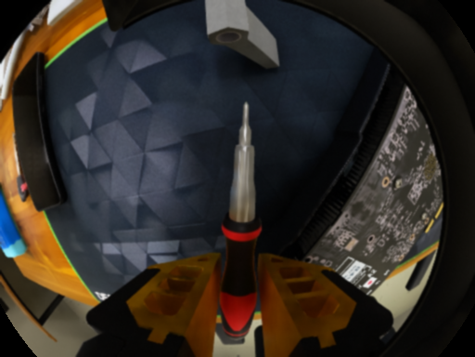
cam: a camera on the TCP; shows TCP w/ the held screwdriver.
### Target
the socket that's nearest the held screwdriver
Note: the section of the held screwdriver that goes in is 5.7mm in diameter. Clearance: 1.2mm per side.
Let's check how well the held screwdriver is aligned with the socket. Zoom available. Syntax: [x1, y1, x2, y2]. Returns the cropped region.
[130, 0, 360, 230]
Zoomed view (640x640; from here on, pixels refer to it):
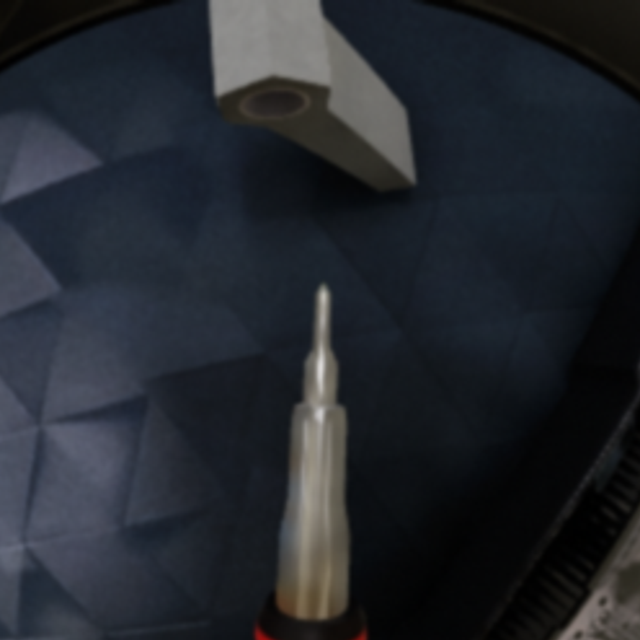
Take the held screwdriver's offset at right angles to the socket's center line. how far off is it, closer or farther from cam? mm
closer, 1.9 mm
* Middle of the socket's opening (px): (274, 104)
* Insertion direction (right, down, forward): [-0.09, -0.95, -0.28]
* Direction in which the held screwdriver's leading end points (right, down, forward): [0.03, -0.96, -0.27]
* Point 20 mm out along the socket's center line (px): (287, 242)
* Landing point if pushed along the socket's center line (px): (304, 95)
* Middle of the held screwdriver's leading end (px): (323, 282)
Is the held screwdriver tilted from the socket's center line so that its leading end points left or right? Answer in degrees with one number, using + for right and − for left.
7
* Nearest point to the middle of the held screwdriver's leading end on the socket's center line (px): (292, 287)
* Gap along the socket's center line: 25.9 mm
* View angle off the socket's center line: 63 degrees
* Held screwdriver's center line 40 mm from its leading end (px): (311, 590)
